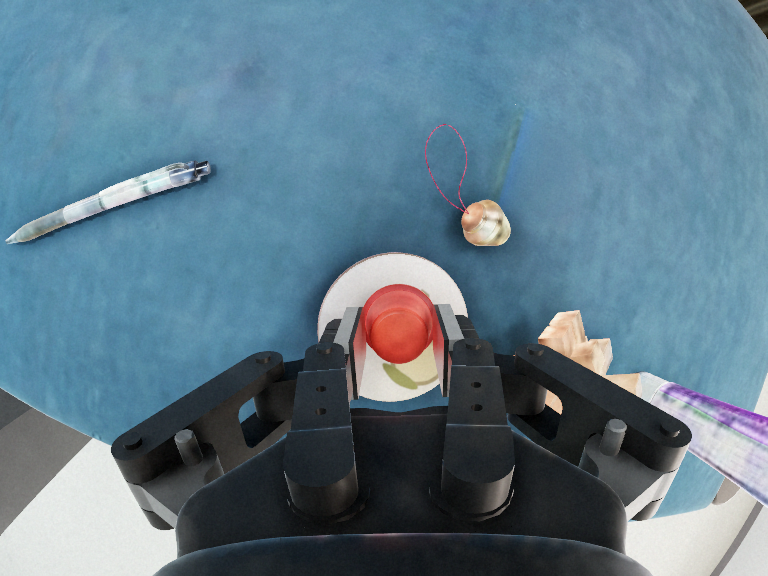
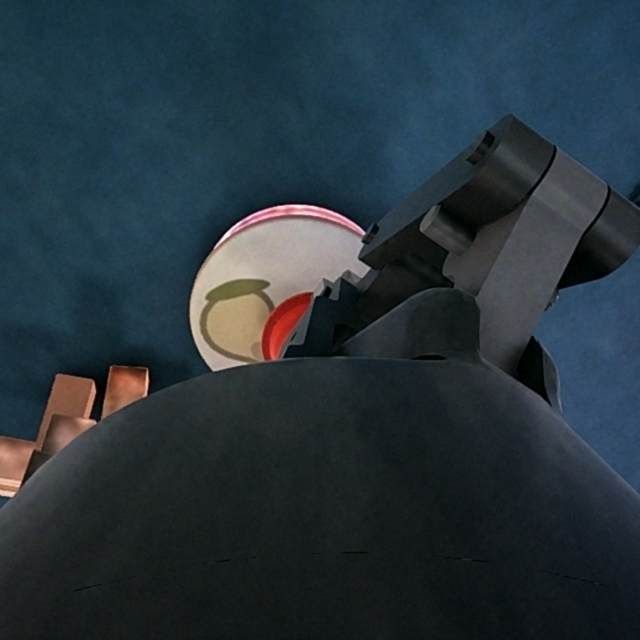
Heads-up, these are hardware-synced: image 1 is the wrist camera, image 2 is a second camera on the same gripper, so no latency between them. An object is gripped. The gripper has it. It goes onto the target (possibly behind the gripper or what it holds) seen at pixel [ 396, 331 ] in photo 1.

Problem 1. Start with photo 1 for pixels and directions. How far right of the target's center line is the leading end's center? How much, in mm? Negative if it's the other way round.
0
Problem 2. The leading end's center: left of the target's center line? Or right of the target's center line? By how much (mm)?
0 mm
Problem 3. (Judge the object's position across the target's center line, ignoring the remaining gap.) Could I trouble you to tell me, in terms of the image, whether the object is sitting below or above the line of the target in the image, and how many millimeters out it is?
Above, 6 mm
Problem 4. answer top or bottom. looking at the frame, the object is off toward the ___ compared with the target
top
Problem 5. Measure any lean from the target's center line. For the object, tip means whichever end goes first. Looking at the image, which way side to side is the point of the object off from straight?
Right
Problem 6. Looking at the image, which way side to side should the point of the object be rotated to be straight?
Left
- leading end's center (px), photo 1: [398, 321]
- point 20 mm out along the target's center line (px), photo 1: [405, 342]
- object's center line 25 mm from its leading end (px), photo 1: [398, 336]
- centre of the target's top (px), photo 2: [297, 321]
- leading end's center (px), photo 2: [312, 340]
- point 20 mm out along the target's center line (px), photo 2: [297, 352]
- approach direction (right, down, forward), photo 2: [-0.04, -0.48, 0.88]
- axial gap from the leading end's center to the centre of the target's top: 7 mm
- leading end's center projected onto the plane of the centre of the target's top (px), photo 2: [311, 330]
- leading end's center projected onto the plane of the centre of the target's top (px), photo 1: [395, 318]
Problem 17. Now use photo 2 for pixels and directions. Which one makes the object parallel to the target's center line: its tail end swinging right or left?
left
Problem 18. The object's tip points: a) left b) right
a
